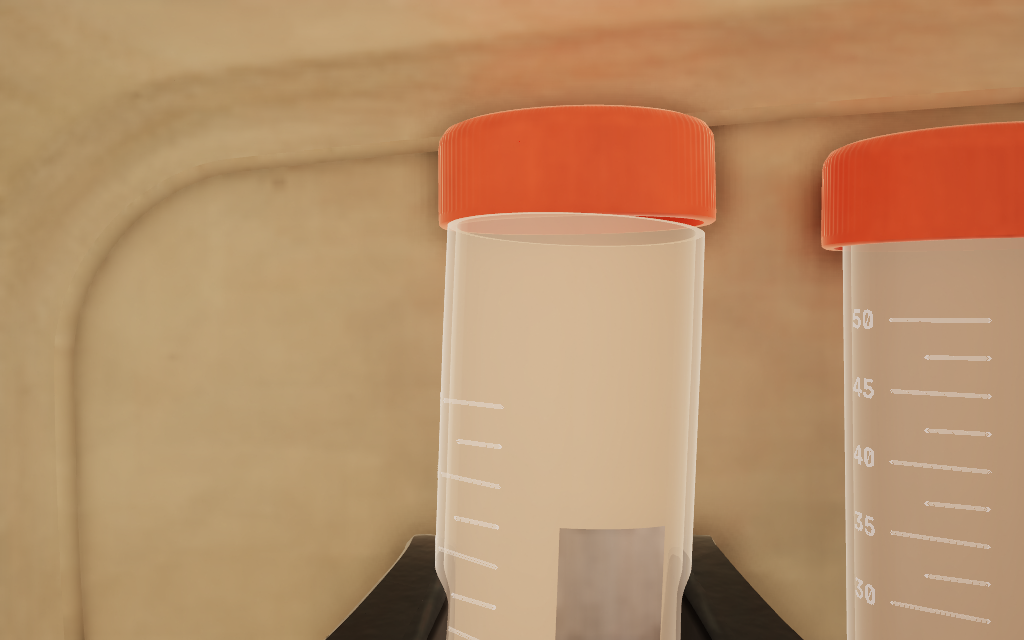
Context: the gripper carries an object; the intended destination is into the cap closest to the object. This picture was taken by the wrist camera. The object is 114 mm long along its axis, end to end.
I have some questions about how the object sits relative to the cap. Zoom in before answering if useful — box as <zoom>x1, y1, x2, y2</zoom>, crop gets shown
<zoom>370, 50, 960, 640</zoom>
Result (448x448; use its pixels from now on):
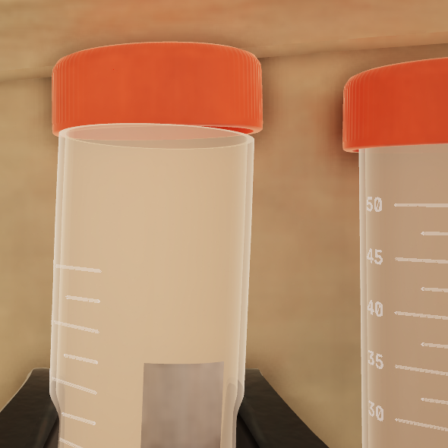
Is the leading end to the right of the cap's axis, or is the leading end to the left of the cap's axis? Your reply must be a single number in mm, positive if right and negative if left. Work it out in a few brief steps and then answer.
Leading end at (155, 137), cap at (156, 133)
Gap along the axis ≈ 1.3 mm
Pushed straight in, it lands at (155, 129)
Its miss has a component of 0.8 px left
Scale that way ≈ 6.22 px/mm
Offset = 0.8 / 6.22 = 0.1 mm
=> -0.1
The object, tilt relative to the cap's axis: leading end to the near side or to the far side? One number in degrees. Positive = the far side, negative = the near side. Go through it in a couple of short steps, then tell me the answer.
Leading end at (155, 137)
30 mm back along its center line: (148, 333)
If it were straight, that would be at (158, 331)
The difference has a component of 2.5 px to the near side
At about 1.33 px/mm, that's 2.5 / 1.33 = 1.9 mm
Its rear end leans asin(1.9 / 30) = 4° that way, so its leading end points to the far side
=> 4
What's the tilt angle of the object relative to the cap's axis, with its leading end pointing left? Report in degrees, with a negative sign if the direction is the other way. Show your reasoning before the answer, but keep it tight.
Leading end at (155, 137)
30 mm back along its center line: (148, 333)
If it were straight, that would be at (158, 331)
The difference has a component of 10.2 px left
At about 6.51 px/mm, that's 10.2 / 6.51 = 1.6 mm
Its rear end leans asin(1.6 / 30) = 3° that way, so its leading end points right
=> -3
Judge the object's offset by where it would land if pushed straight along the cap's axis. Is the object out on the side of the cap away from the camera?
No
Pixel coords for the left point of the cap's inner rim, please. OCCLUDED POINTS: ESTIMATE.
(61, 135)
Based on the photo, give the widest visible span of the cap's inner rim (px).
193 px
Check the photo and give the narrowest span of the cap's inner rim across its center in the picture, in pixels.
14 px
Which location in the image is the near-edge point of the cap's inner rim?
(156, 125)
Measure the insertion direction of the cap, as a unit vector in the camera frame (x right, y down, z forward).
[-0.02, -1.00, -0.03]
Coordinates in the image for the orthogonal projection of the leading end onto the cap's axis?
(156, 141)
